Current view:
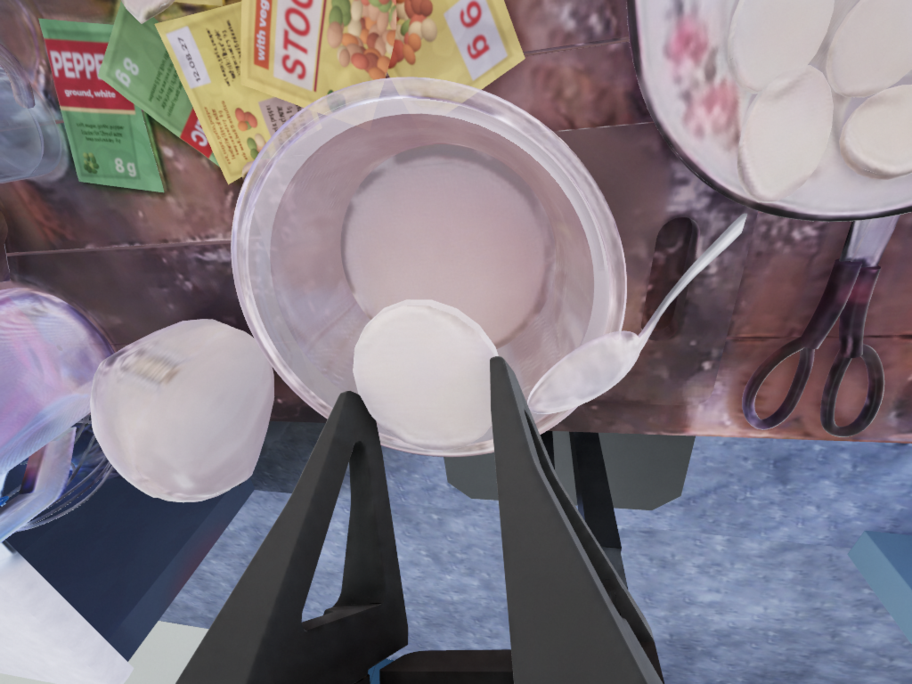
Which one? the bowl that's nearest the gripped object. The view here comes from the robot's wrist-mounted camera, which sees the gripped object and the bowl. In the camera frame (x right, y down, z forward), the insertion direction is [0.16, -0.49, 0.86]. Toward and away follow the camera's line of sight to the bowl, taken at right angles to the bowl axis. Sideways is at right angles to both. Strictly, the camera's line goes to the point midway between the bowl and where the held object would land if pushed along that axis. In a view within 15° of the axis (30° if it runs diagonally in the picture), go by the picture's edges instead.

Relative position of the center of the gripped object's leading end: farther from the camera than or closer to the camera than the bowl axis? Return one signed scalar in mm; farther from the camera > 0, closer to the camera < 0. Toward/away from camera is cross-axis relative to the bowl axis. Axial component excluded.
-13.7
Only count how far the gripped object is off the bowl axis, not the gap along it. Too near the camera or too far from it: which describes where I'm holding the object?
Too near the camera.
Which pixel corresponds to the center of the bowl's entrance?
[417, 312]
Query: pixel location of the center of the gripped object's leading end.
[429, 376]
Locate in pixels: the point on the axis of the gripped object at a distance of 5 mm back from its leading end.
[426, 385]
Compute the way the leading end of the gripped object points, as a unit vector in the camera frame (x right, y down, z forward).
[0.15, -0.47, 0.87]
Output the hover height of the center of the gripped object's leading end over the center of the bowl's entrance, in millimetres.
58.6 mm
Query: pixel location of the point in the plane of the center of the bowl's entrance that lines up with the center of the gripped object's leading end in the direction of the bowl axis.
[458, 301]
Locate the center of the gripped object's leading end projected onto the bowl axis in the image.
[374, 387]
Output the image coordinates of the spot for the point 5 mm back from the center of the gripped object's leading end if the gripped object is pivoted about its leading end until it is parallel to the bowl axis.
[426, 385]
